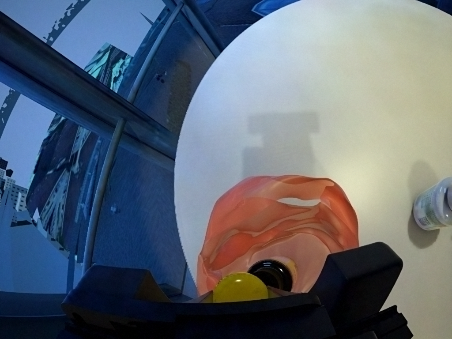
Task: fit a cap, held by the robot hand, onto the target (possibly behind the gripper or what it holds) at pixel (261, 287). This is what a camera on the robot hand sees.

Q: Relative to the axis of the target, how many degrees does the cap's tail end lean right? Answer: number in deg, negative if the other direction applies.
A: +21
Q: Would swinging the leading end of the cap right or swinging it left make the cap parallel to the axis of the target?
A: right
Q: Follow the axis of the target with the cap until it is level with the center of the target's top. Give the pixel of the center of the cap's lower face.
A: (254, 288)
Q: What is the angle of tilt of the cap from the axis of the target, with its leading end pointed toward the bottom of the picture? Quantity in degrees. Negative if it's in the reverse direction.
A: +1
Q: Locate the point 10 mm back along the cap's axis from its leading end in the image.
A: (240, 300)
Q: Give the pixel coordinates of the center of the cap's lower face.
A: (240, 297)
